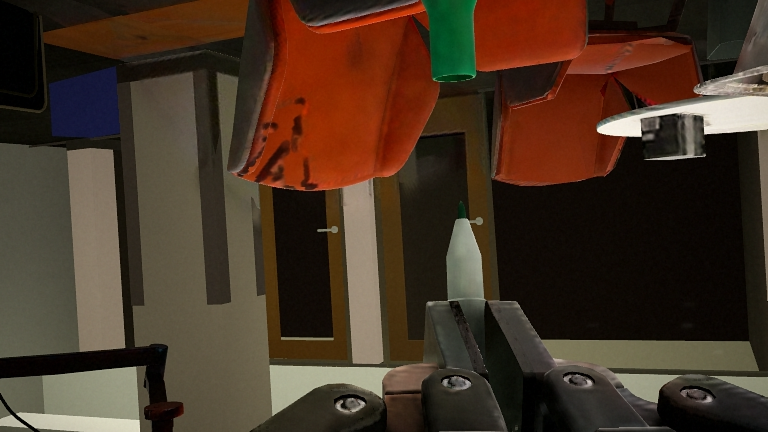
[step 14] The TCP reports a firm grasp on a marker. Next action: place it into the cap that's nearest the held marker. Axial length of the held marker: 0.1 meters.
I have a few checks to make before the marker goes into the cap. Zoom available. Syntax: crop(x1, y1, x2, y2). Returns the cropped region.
crop(360, 50, 640, 330)
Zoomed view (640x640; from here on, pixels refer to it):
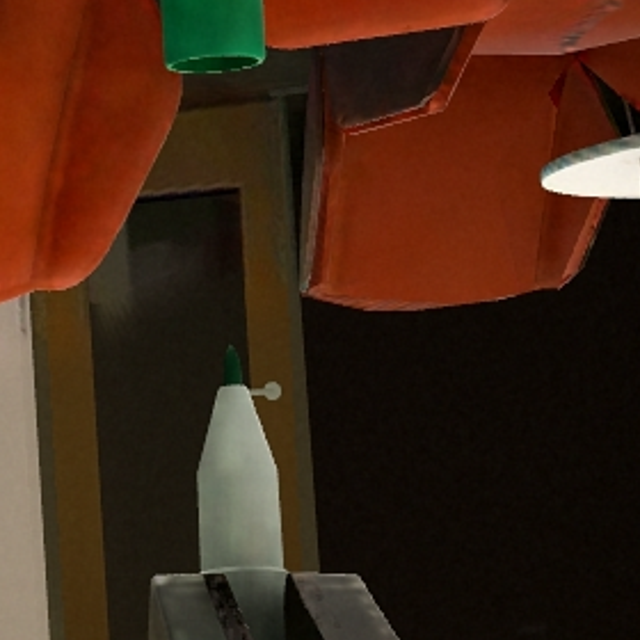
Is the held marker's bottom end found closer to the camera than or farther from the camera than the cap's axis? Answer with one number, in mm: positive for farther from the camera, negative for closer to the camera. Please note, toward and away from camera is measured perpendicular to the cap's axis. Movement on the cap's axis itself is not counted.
0
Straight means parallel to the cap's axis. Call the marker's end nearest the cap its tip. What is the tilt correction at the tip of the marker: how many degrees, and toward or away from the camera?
15° toward the camera
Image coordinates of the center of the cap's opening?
[215, 64]
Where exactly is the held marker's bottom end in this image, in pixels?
[230, 342]
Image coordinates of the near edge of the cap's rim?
[214, 56]
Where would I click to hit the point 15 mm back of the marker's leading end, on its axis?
[237, 481]
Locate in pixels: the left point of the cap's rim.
[170, 67]
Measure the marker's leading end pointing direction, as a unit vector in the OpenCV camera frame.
[-0.02, -0.97, 0.25]
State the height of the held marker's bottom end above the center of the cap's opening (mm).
30
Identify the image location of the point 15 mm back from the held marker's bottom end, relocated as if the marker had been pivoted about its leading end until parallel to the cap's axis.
[237, 483]
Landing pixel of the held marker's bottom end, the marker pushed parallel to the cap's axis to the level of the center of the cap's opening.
[215, 63]
